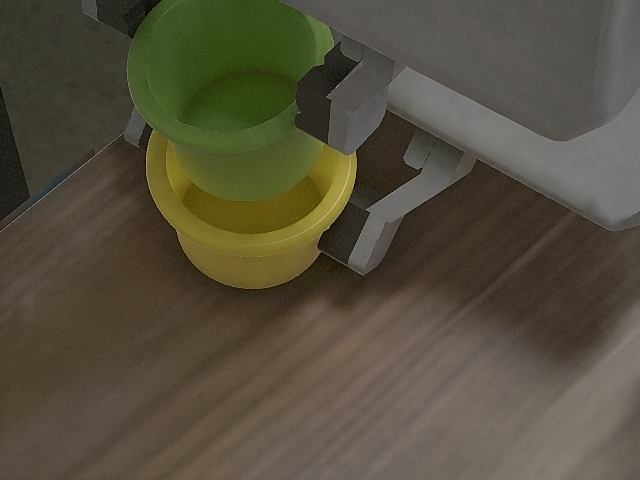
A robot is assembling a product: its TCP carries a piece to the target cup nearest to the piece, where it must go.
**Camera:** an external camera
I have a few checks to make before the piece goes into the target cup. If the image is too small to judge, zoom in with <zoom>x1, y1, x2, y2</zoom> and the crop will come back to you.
<zoom>90, 10, 380, 300</zoom>
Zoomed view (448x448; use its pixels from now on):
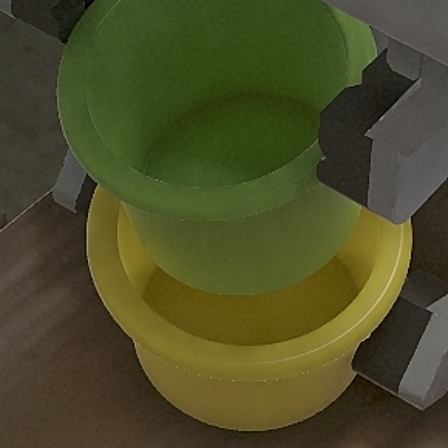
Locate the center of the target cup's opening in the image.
(249, 227)
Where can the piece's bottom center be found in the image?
(247, 193)
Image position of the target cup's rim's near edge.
(253, 345)
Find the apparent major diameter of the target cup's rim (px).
264
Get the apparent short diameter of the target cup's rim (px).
228
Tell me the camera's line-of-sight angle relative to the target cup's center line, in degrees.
29
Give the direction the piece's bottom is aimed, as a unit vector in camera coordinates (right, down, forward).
[0.10, 0.46, 0.88]
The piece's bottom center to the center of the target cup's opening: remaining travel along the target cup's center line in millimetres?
4 mm
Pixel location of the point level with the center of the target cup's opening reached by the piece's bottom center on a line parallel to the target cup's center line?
(247, 206)
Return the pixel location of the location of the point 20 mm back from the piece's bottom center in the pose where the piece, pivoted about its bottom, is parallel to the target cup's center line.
(245, 131)
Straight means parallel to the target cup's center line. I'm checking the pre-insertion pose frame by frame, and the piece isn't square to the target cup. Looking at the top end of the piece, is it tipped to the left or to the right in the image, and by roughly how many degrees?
To the left, about 7°
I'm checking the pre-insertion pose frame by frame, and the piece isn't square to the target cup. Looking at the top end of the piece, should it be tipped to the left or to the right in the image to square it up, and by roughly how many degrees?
To the right, about 7°
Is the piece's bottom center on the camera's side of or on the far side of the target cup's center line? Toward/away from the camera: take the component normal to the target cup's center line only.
far side
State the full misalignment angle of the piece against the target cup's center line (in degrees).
7
